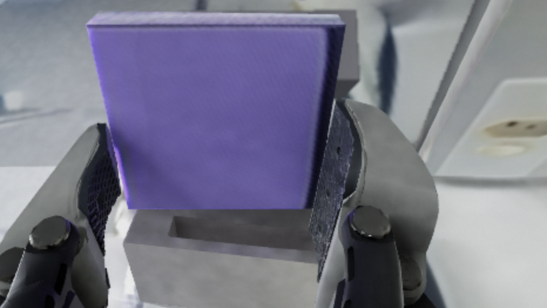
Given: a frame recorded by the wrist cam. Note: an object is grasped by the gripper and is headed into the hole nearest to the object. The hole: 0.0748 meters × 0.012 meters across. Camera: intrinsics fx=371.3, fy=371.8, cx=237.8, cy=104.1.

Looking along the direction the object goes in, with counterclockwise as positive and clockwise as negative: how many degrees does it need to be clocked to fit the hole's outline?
-7.2°
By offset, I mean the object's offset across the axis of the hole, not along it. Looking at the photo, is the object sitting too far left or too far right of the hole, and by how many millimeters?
Too far left, 10.7 mm
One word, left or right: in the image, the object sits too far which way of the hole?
left
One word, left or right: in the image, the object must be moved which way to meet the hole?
right
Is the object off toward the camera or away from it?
toward
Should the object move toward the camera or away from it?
away
